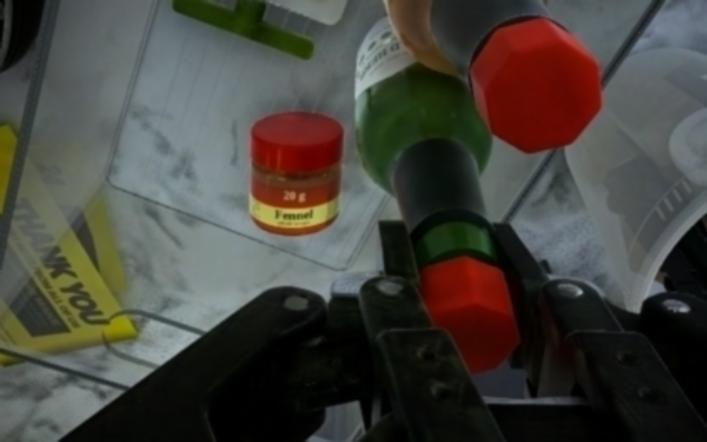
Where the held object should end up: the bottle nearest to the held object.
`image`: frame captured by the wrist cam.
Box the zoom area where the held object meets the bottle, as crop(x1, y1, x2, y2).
crop(350, 180, 550, 380)
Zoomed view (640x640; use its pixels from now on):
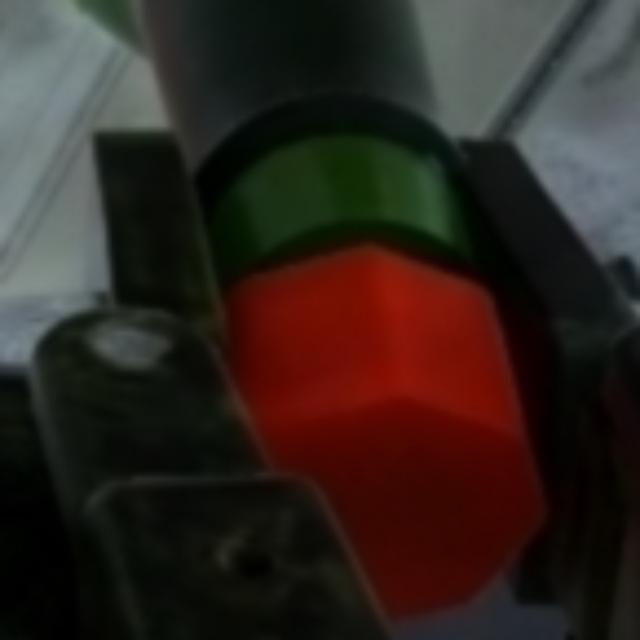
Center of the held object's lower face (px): [344, 374]
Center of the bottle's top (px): [354, 330]
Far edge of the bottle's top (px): [378, 431]
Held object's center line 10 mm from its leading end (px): [365, 473]
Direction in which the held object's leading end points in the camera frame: [-0.02, -0.59, 0.81]
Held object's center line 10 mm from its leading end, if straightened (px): [365, 465]
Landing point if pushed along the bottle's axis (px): [336, 340]

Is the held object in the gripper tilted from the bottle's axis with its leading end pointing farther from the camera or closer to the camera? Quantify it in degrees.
Closer, 5°

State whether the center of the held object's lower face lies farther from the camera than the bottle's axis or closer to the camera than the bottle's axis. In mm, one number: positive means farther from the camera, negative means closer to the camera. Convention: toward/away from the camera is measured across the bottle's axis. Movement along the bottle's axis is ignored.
0.5
